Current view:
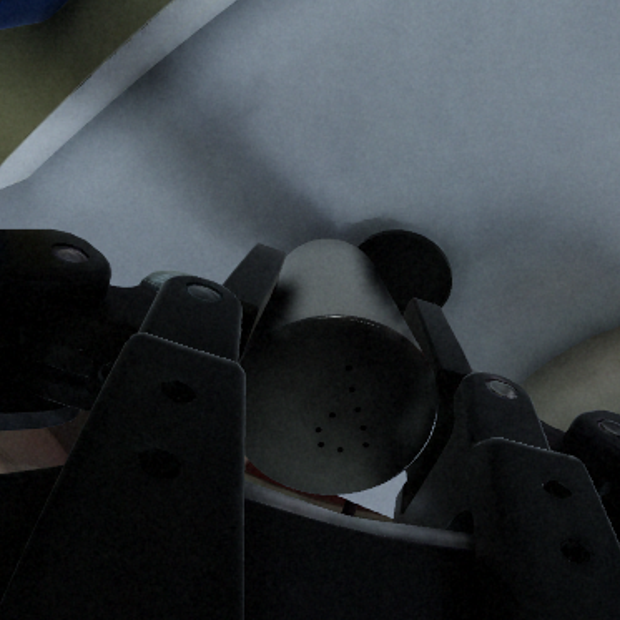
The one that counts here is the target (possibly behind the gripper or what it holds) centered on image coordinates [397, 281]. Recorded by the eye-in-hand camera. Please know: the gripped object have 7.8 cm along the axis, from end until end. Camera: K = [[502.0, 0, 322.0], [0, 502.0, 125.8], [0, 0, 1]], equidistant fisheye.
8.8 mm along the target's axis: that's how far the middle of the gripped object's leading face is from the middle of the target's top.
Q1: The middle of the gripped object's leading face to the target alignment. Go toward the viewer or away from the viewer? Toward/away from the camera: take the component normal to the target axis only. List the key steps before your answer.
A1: Leading end at (327, 291), target at (397, 281)
Gap along the axis ≈ 8.8 mm
Pushed straight on, it lands at (334, 275)
Its miss has a component of 16.1 px away from the viewer
Scale that way ≈ 2.67 px/mm
Offset = 16.1 / 2.67 = 6.0 mm
Answer: Toward
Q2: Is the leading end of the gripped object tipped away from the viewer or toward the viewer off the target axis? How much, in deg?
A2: Away, 25°
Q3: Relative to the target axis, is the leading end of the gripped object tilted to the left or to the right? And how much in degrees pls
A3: Left, 9°
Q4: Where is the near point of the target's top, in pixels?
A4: (416, 236)
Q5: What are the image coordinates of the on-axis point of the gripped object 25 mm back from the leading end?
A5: (328, 315)
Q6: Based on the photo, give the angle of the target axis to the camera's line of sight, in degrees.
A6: 34°
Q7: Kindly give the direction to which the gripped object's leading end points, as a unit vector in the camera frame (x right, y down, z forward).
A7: [0.00, 0.08, 1.00]
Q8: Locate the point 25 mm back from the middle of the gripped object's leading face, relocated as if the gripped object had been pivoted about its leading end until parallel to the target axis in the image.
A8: (300, 343)
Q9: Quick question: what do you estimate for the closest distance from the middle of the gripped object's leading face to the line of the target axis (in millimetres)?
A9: 19.7 mm
